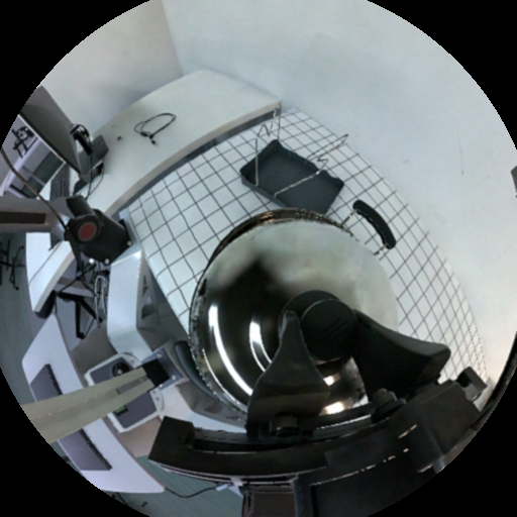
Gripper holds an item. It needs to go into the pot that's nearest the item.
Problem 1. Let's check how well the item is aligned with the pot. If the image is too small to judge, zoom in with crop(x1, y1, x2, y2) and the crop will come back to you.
crop(150, 180, 470, 500)
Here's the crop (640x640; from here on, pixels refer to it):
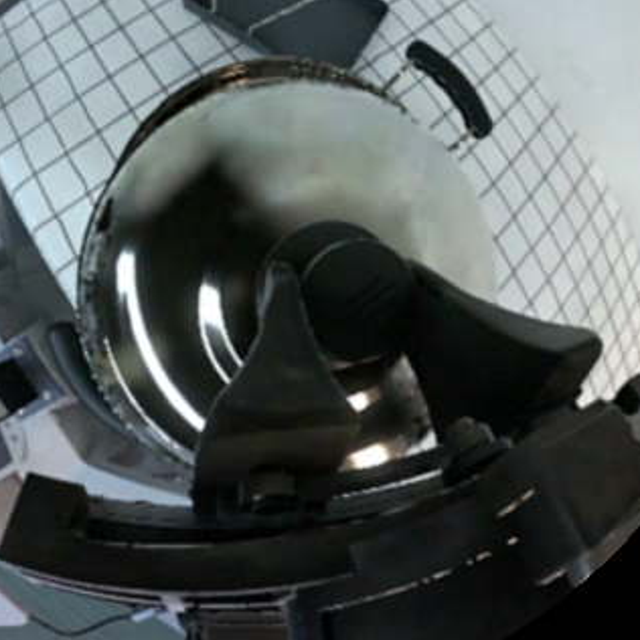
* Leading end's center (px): [303, 291]
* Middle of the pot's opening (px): [293, 231]
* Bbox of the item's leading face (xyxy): [76, 81, 485, 489]
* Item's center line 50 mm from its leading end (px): [336, 298]
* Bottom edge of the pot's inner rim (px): [292, 412]
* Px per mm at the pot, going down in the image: 1.7
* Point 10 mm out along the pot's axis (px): [296, 230]
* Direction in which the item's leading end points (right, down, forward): [-0.01, 0.28, 0.96]
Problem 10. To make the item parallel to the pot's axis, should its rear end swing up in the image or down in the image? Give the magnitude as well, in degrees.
Down, 2 deg
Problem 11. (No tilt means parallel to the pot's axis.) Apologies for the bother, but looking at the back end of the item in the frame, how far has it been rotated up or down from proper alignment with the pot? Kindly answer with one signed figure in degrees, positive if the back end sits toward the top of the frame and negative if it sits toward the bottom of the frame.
+2°
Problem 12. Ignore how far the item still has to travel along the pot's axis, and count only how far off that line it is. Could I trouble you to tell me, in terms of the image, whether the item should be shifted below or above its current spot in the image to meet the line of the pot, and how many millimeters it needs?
Above, 31 mm
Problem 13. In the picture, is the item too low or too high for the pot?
It's too low in the picture.
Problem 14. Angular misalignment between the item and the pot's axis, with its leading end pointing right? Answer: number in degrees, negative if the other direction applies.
-2
